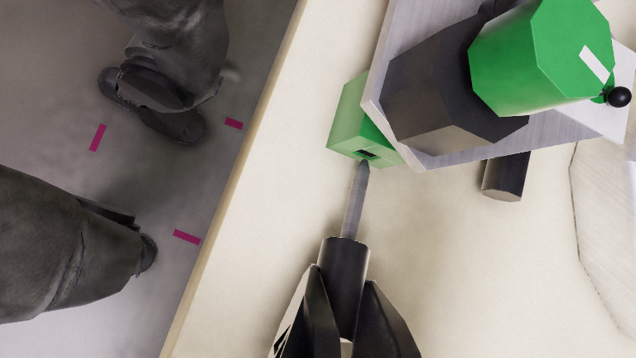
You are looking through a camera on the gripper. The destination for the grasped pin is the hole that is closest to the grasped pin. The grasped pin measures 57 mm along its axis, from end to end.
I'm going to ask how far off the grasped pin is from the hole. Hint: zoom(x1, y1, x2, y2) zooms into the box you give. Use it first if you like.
zoom(290, 120, 420, 250)
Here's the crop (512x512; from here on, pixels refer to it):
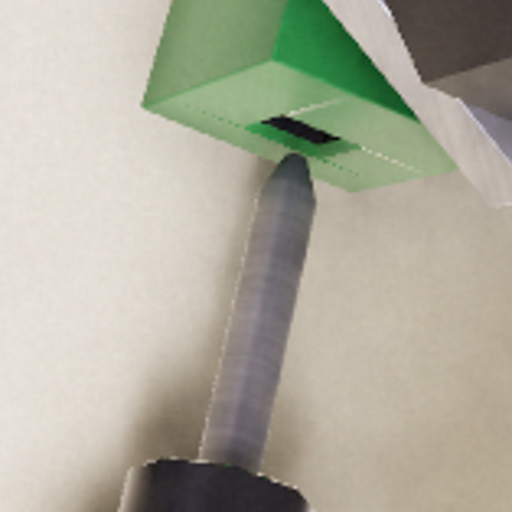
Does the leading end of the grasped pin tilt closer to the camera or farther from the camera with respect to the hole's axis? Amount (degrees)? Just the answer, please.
farther, 10 degrees
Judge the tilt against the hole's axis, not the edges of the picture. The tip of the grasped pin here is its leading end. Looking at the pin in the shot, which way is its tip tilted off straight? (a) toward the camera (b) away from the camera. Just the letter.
b
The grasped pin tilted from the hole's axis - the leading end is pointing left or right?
left
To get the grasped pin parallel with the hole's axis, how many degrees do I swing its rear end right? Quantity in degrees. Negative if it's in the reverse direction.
-3
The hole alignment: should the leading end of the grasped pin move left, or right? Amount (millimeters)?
left, 0.1 mm
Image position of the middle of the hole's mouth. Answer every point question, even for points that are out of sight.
(302, 134)
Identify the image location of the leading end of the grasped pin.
(296, 156)
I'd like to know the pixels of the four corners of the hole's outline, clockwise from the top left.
(254, 126), (287, 115), (351, 142), (316, 152)
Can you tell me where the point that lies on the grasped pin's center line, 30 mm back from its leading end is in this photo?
(222, 498)
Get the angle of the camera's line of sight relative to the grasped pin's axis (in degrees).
65 degrees
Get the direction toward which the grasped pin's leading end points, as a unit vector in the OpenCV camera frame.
[0.23, -0.90, 0.37]
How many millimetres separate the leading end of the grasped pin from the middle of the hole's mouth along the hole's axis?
2.0 mm
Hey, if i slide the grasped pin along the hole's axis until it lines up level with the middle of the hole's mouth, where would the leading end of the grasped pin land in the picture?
(302, 134)
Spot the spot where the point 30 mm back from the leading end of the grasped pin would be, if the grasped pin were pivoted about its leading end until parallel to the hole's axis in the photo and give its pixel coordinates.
(196, 503)
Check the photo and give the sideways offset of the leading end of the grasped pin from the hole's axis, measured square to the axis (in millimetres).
0.1 mm
